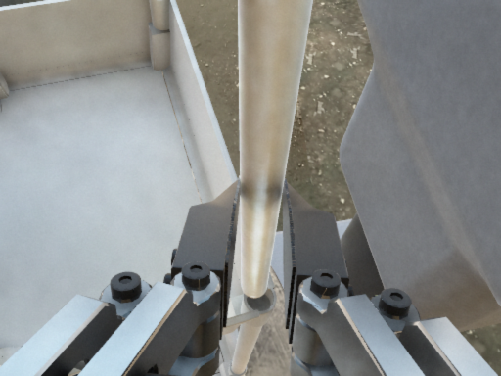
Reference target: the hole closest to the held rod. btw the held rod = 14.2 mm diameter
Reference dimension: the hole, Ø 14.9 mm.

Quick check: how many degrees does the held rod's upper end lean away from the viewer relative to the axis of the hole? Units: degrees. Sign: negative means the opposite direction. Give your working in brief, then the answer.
Bottom at (254, 285)
50 mm back along its center line: (256, 253)
If it were straight, that would be at (262, 252)
The difference has a component of 3.2 px toward the viewer
At about 2.07 px/mm, that's 3.2 / 2.07 = 1.5 mm
Its upper end leans asin(1.5 / 50) = 2° that way, so its bottom points away from the viewer
Answer: -2
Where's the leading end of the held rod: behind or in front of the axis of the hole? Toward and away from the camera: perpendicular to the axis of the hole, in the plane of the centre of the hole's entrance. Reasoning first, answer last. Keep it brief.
Bottom at (254, 285), hole at (260, 297)
Gap along the axis ≈ 3.2 mm
Pushed straight in, it lands at (253, 287)
Its miss has a component of 8.2 px away from the viewer
Scale that way ≈ 1.78 px/mm
Offset = 8.2 / 1.78 = 4.6 mm
Answer: behind
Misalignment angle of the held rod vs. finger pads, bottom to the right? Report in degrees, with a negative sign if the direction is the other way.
0
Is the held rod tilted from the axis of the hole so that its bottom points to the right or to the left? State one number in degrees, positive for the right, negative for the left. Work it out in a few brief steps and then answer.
Bottom at (254, 285)
50 mm back along its center line: (256, 253)
If it were straight, that would be at (262, 252)
The difference has a component of 5.6 px to the left
At about 2.21 px/mm, that's 5.6 / 2.21 = 2.5 mm
Its upper end leans asin(2.5 / 50) = 3° that way, so its bottom points to the right
Answer: 3
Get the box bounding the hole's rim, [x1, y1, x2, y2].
[246, 284, 273, 311]
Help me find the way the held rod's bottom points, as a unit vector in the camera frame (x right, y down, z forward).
[-0.01, 0.47, 0.88]
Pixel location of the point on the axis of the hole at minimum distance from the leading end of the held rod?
(260, 295)
